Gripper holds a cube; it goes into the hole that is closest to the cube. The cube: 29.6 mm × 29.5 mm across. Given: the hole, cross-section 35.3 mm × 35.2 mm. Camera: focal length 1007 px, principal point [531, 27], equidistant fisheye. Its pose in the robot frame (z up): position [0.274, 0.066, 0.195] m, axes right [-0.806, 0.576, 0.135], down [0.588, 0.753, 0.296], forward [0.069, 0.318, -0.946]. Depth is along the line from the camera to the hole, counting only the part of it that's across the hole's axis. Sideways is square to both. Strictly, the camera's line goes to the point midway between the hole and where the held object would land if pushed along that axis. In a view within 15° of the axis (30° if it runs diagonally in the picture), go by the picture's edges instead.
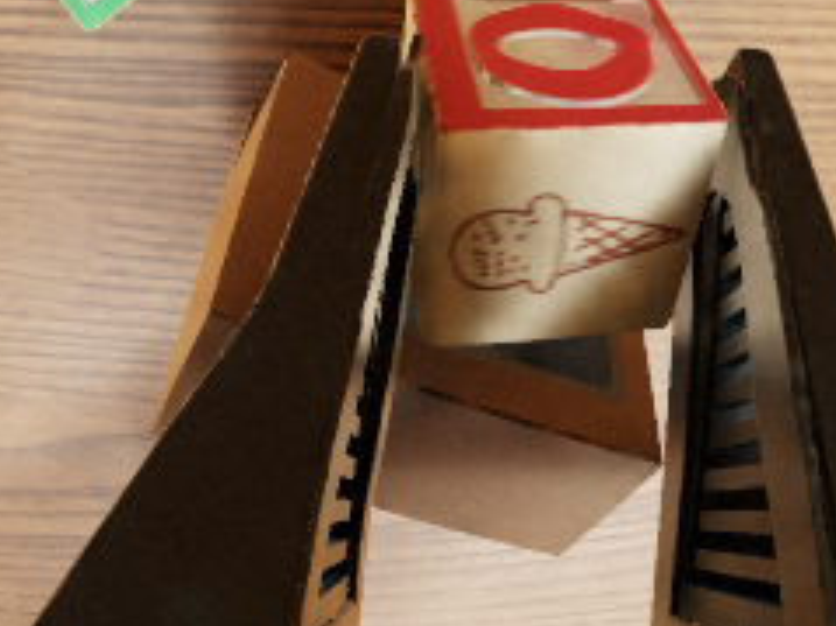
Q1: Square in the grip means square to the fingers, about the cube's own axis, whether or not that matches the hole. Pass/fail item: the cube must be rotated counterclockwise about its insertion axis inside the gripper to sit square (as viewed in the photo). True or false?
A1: False

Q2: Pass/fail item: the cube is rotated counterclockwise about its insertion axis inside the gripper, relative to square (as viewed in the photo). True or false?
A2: True

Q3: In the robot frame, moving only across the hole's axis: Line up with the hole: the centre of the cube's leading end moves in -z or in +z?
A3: -z

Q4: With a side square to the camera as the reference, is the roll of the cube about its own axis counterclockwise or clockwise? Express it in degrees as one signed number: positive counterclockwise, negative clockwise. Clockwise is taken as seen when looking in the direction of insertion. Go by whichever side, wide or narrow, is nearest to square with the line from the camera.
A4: 18

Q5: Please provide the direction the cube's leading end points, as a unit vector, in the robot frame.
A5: [0.63, 0.74, -0.24]

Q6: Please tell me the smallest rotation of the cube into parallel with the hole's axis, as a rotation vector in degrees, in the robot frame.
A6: [-5, -3, -22]

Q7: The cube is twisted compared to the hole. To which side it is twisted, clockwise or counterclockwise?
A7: Counterclockwise

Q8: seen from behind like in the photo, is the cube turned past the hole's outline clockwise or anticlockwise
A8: anticlockwise

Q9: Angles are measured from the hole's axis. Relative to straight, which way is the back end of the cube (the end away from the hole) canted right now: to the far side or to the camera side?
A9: Camera side

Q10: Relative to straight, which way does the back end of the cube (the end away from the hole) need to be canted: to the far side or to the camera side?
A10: Far side

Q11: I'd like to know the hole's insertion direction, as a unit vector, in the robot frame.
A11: [0.87, 0.43, -0.25]

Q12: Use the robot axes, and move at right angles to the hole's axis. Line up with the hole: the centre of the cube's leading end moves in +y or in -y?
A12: +y

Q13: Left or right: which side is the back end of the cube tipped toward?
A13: Left

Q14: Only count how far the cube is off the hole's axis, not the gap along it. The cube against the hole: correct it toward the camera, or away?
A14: away

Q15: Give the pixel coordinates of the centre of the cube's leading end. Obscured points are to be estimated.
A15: [525, 252]

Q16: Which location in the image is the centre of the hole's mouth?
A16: [500, 263]

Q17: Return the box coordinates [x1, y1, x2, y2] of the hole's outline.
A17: [377, 144, 613, 392]

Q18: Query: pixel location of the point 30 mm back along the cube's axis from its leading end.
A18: [558, 45]

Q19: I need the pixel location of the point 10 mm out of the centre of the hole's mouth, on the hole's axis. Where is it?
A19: [534, 217]

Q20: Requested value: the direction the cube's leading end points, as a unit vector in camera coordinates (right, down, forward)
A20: [-0.12, 0.86, 0.50]

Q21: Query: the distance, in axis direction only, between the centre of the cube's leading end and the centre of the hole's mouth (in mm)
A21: 15.5 mm

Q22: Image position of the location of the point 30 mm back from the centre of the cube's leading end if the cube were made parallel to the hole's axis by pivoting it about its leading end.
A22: [659, 72]

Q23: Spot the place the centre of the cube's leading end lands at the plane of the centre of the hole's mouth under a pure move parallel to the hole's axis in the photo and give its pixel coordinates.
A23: [468, 326]

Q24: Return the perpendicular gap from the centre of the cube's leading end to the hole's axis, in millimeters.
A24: 15.3 mm
